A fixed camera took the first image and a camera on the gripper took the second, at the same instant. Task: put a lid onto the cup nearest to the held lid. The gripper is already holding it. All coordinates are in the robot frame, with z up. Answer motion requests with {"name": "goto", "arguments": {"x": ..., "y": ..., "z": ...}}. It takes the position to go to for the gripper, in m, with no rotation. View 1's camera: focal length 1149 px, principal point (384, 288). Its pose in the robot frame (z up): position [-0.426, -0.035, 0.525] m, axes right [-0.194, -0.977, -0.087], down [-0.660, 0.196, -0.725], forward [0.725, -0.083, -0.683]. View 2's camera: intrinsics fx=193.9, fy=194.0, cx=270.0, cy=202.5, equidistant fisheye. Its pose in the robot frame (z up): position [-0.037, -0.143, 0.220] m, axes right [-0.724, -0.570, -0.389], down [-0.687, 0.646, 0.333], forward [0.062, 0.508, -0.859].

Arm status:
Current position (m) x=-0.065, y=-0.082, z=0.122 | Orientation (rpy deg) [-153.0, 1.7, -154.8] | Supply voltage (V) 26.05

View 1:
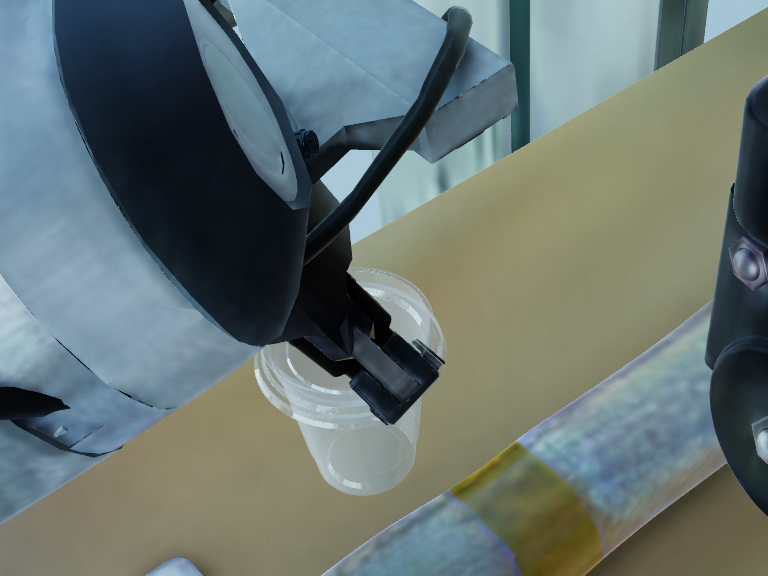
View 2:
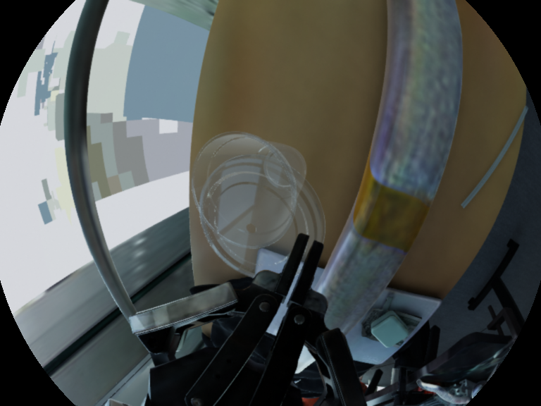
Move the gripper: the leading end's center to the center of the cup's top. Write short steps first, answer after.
Now at x=-0.065, y=-0.082, z=0.122
Move by x=0.026, y=-0.002, z=-0.005
x: -0.065 + 0.026 = -0.039
y: -0.082 - 0.002 = -0.084
z: 0.122 - 0.005 = 0.117
Final answer: {"name": "goto", "arguments": {"x": -0.039, "y": -0.084, "z": 0.117}}
